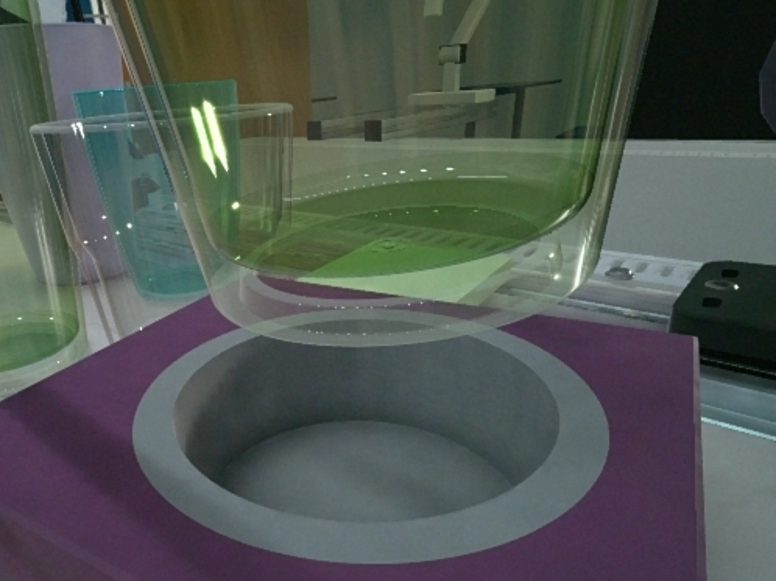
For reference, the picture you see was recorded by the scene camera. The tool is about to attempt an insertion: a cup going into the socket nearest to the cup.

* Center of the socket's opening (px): [356, 391]
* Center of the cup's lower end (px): [390, 265]
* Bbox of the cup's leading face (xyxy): [212, 213, 596, 351]
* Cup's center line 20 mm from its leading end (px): [380, 138]
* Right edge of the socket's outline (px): [552, 393]
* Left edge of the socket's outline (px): [181, 389]
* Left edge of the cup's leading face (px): [217, 283]
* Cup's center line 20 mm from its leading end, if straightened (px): [392, 136]
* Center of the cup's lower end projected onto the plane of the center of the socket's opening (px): [388, 386]
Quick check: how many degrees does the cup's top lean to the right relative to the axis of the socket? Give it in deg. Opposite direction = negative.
-5
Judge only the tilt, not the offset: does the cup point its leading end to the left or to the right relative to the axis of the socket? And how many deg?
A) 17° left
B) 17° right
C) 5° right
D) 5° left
C
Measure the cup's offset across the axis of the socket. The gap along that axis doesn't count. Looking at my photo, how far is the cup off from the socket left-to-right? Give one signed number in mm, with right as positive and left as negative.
+5.8 mm
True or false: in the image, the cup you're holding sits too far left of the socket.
False
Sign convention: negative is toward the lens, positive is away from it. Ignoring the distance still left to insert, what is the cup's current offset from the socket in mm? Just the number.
2.0
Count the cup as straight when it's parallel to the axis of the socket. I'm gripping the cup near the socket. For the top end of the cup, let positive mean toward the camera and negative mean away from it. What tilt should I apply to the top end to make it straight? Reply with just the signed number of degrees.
-2
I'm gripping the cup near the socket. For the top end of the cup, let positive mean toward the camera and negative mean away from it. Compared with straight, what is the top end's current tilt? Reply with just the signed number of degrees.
2
